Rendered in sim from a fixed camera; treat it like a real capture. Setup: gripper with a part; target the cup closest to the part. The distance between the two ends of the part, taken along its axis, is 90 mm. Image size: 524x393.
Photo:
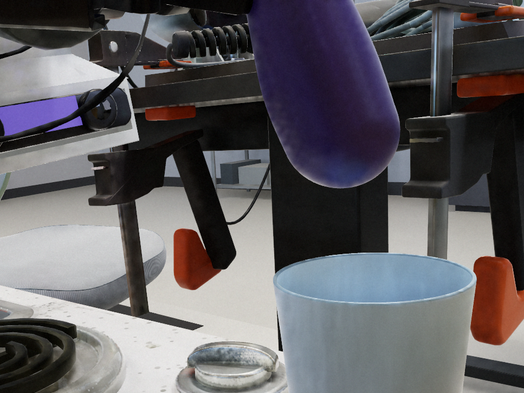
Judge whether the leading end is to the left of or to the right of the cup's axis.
left

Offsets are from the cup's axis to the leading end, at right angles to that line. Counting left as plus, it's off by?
2.3 mm

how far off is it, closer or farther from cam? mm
farther, 11.7 mm

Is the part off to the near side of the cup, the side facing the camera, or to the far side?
far

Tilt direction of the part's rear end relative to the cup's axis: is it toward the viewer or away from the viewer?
away

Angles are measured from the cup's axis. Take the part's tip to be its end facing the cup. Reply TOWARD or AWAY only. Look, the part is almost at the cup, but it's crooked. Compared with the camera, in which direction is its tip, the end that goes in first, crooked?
TOWARD
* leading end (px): (359, 185)
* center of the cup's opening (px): (370, 274)
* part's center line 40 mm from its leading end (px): (311, 41)
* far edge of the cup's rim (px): (369, 253)
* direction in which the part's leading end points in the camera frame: [0.30, 0.95, -0.05]
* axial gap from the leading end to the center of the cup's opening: 2.10 cm
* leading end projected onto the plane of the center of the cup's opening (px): (360, 263)
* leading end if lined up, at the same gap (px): (369, 190)
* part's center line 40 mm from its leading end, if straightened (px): (356, 23)
